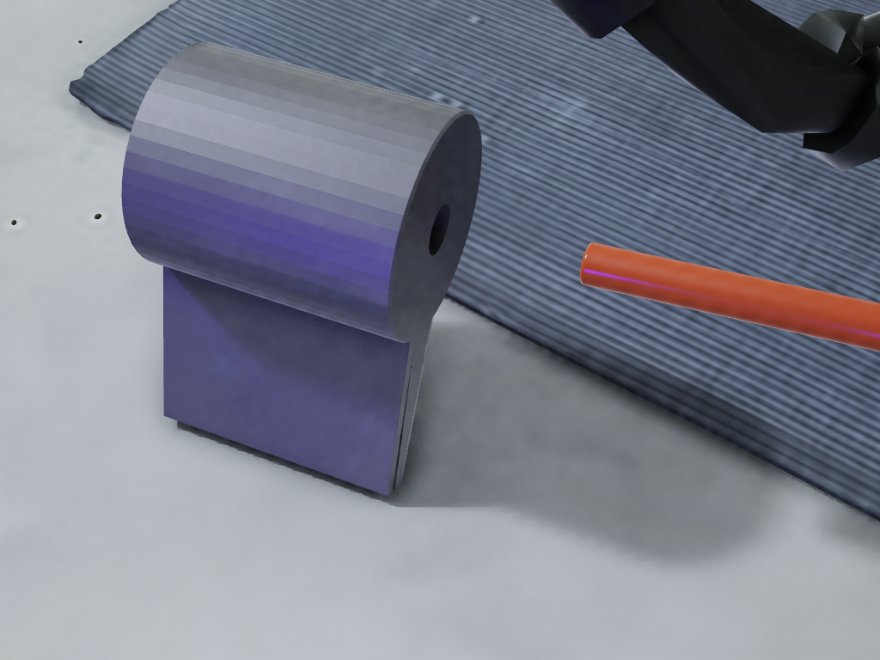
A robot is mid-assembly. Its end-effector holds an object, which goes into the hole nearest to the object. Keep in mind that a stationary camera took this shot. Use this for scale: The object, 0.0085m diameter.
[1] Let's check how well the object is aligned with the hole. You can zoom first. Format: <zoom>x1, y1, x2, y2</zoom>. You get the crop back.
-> <zoom>360, 40, 760, 440</zoom>
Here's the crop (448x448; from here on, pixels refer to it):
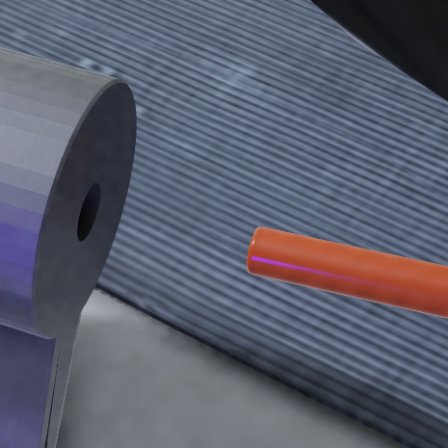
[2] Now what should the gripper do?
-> Swing the object's rear end 4° toward the bottom of the picture and 7° further from the camera, pivoting on its leading end. Shift the object 1.8 mm toward the bottom of the picture and 1.8 mm further from the camera. Then push it straight in.
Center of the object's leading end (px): (254, 250)
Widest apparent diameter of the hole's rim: 61 px
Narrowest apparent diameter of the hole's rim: 16 px
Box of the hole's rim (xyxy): [77, 182, 100, 241]
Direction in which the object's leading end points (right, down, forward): [-0.91, -0.23, 0.36]
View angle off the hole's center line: 74°
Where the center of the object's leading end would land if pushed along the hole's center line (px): (89, 201)
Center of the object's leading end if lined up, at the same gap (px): (253, 260)
